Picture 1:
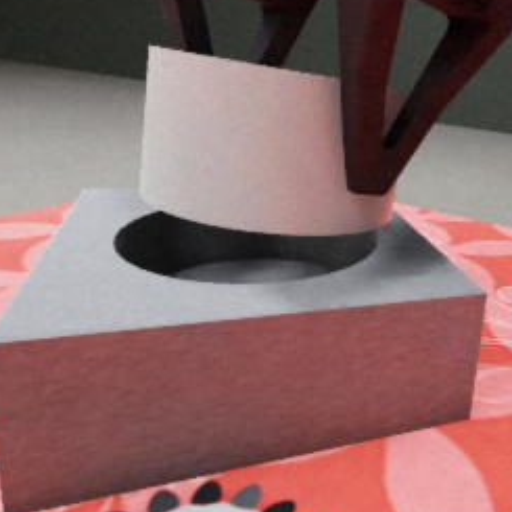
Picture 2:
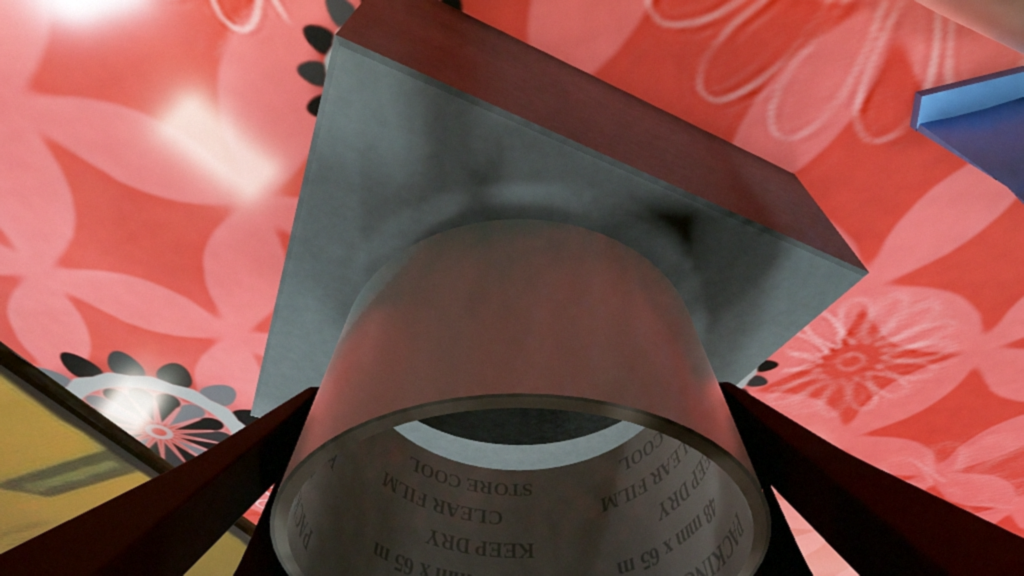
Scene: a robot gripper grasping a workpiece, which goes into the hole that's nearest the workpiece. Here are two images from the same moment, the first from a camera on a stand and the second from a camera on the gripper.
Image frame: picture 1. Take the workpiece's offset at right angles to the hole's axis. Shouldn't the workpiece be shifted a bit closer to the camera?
Yes
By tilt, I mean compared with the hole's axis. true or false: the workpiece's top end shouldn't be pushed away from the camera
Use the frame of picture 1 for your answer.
true
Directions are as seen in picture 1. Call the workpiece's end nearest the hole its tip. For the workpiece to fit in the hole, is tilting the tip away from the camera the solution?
Yes
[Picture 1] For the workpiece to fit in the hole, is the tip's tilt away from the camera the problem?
No
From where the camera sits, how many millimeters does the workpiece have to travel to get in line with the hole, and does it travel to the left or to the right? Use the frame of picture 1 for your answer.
5.9 mm, to the left
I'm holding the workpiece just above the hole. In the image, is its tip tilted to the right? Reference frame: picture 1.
No
